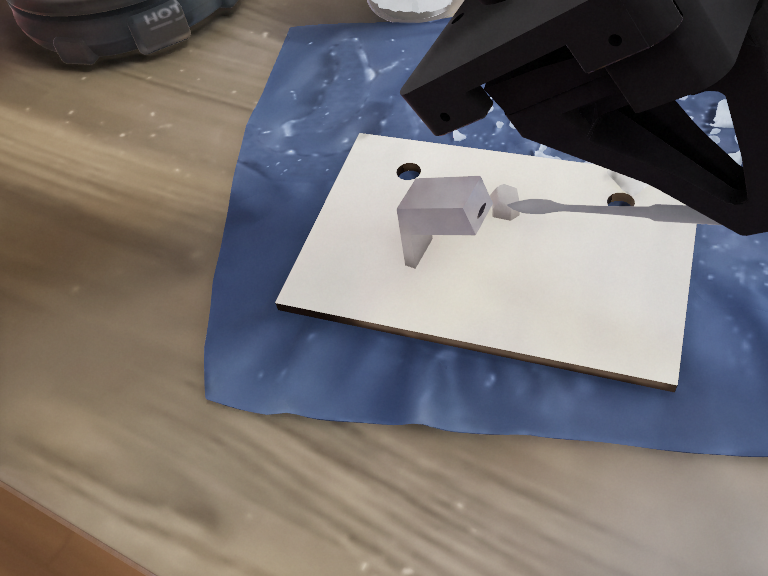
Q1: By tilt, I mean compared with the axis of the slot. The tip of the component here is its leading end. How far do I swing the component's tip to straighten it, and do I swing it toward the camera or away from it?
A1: 2°, away from the camera

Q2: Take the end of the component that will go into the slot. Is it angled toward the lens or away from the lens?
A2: Toward the lens

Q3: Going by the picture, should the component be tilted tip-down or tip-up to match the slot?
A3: tip-down

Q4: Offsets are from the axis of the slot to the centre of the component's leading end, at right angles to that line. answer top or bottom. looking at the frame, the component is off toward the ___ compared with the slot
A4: top

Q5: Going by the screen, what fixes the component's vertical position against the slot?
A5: Bring it lower

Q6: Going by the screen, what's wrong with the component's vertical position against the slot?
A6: It's high
